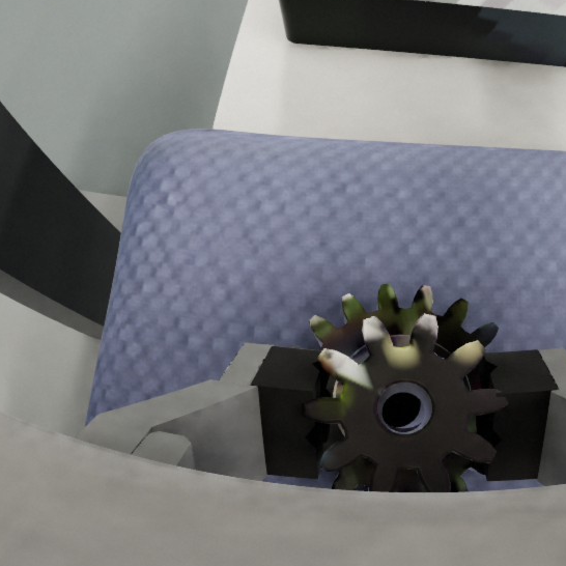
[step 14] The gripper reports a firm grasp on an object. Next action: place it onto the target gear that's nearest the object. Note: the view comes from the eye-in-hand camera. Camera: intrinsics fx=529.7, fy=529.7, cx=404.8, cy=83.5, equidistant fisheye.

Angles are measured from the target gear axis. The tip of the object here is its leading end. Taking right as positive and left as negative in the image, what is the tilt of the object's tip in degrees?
3.6°

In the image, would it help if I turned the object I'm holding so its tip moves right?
No

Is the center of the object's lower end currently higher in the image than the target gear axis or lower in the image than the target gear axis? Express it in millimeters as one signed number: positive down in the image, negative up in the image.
2.7

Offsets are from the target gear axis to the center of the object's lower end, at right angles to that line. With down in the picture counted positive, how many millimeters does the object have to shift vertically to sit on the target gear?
-2.7 mm
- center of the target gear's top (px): (403, 399)
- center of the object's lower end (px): (403, 412)
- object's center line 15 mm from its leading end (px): (403, 409)
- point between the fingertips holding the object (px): (404, 383)
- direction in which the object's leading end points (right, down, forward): [-0.01, 0.60, 0.80]

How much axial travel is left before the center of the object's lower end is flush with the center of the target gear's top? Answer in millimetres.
Unclear from nearly end-on: probably 0 to 7 mm. A side view would help.
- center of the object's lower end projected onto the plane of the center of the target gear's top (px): (402, 412)
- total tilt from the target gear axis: 3.6 deg
